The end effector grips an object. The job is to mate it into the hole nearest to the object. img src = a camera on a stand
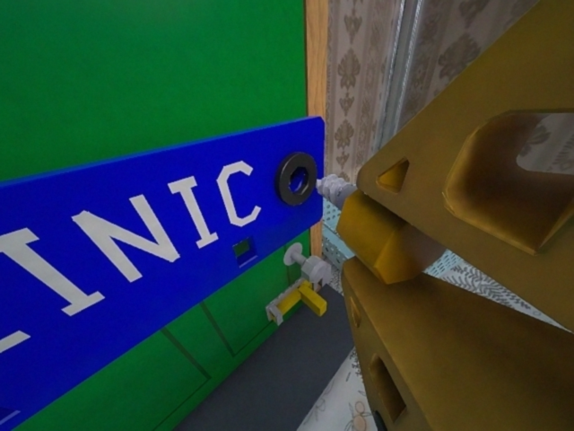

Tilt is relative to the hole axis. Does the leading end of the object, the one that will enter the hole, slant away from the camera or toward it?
away
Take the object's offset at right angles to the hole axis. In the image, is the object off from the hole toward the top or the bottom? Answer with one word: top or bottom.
top
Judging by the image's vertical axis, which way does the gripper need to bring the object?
Down
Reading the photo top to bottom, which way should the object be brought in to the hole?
Toward the bottom
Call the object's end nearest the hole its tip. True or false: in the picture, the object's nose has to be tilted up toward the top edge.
False
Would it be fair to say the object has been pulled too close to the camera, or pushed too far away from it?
pushed
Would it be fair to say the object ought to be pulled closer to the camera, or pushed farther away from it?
pulled
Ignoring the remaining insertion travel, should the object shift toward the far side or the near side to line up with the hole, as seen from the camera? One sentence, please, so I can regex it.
It should shift toward the near side.
